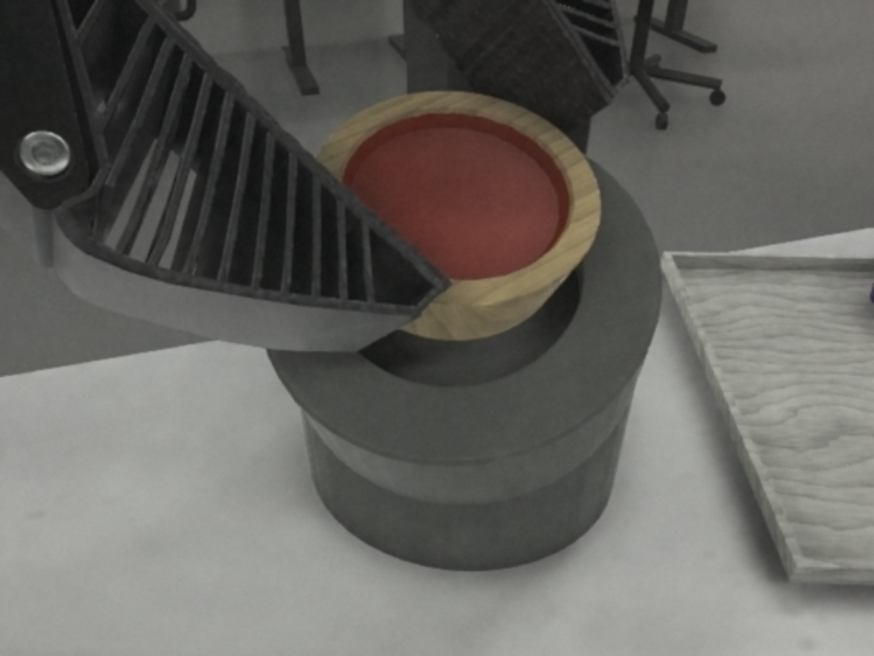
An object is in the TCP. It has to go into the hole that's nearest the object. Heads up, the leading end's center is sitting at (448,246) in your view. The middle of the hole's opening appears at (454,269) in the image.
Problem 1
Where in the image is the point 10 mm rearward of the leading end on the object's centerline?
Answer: (453,212)
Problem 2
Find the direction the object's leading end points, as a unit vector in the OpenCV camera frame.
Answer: [-0.07, 0.55, 0.84]
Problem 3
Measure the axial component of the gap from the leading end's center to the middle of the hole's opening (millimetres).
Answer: 9.6
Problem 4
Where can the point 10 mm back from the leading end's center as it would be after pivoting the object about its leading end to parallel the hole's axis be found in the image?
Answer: (444,215)
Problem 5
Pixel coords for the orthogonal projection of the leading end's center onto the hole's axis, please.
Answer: (450,243)
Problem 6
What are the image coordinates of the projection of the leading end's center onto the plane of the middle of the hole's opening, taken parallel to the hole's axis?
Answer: (452,273)
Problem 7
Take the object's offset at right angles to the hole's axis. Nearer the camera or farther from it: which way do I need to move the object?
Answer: Farther from it.
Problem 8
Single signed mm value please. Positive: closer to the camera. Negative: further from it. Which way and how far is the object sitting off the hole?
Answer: 0.8
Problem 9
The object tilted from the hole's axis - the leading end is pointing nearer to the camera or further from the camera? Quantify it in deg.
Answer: 3 degrees nearer
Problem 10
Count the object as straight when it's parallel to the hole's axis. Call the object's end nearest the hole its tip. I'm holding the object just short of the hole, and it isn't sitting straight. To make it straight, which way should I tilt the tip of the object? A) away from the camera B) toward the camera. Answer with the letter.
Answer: A
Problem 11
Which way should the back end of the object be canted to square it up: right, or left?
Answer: It should be canted left.
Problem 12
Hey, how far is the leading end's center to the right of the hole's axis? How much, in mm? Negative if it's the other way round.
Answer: -0.5
